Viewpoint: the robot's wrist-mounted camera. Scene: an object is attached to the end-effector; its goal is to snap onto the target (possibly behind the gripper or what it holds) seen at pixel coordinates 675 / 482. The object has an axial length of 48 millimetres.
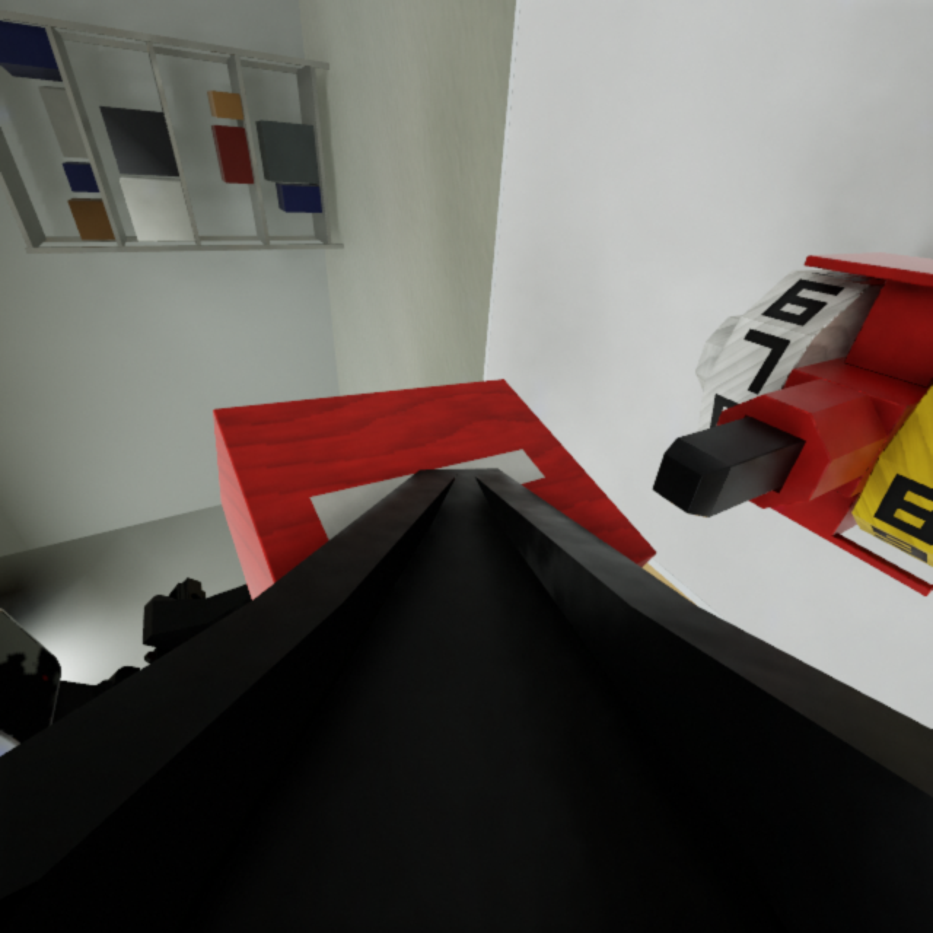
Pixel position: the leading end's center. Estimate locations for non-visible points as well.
(546, 490)
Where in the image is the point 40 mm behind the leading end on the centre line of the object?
(323, 559)
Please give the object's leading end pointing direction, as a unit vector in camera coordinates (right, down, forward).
[0.81, -0.19, 0.56]
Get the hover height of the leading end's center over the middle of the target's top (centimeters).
2.6 cm
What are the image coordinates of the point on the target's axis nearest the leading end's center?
(571, 519)
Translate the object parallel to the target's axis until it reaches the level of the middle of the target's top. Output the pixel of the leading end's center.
(647, 459)
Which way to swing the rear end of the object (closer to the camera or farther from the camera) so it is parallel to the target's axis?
Farther
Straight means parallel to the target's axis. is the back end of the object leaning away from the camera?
no
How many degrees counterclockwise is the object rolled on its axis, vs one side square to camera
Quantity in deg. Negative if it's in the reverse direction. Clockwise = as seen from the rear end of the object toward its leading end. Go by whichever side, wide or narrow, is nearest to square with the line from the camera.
29
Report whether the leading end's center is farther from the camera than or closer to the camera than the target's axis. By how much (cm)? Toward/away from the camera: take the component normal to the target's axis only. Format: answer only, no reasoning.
Farther, 0.4 cm
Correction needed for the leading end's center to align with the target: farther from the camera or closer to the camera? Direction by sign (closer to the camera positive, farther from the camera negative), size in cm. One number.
0.4
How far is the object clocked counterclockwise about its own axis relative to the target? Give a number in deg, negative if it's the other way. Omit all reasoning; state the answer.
-13
